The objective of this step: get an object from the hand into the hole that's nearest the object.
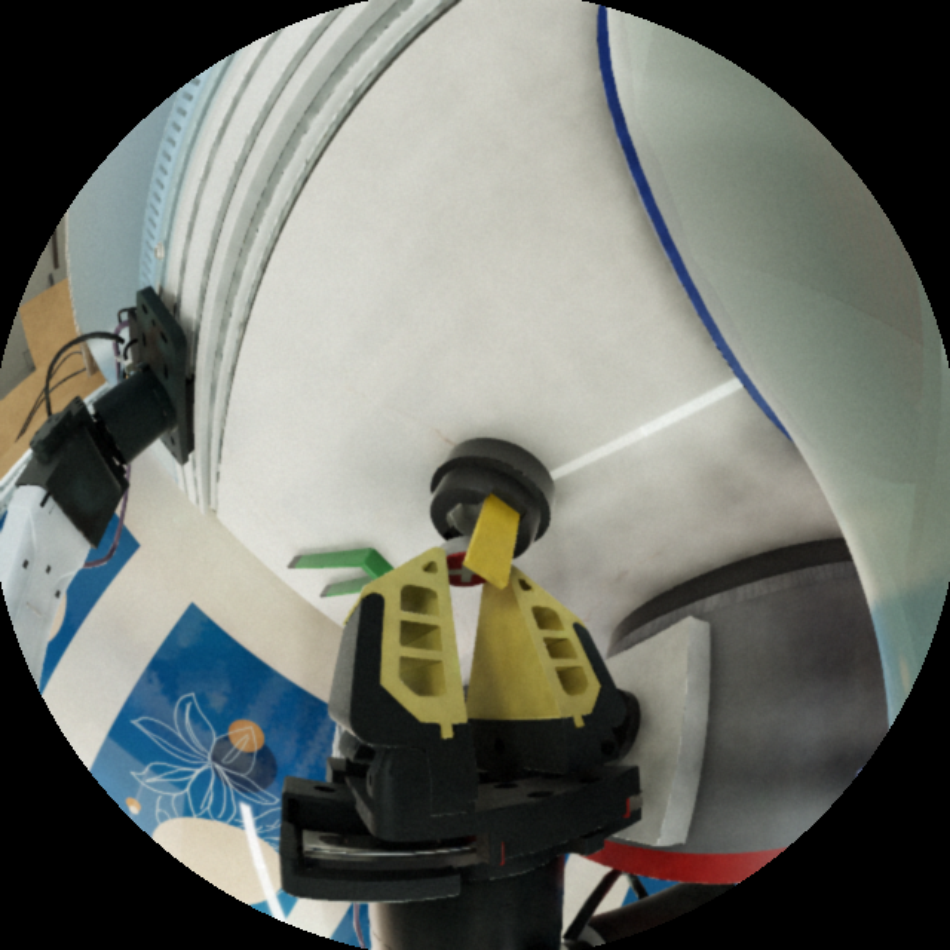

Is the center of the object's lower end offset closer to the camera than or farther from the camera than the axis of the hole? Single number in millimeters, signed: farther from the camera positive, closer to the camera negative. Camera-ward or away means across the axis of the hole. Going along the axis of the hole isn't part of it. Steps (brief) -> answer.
Leading end at (465,554), hole at (475,531)
Gap along the axis ≈ 11.4 mm
Pushed straight in, it lands at (475,531)
Its miss has a component of 0.6 px farther from the camera
Scale that way ≈ 1.5 px/mm
Offset = 0.6 / 1.5 = 0.4 mm
So: 0.4
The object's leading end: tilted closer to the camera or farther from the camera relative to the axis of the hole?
farther
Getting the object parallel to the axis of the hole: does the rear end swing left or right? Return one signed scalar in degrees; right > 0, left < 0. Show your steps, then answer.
Leading end at (465,554)
10 mm back along its center line: (467,576)
If it were straight, that would be at (455,575)
The difference has a component of 11.3 px right
At about 2.82 px/mm, that's 11.3 / 2.82 = 4.0 mm
Its rear end leans asin(4.0 / 10) = 24° that way, so its leading end points left
So: -24
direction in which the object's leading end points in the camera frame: [-0.09, -0.64, 0.76]
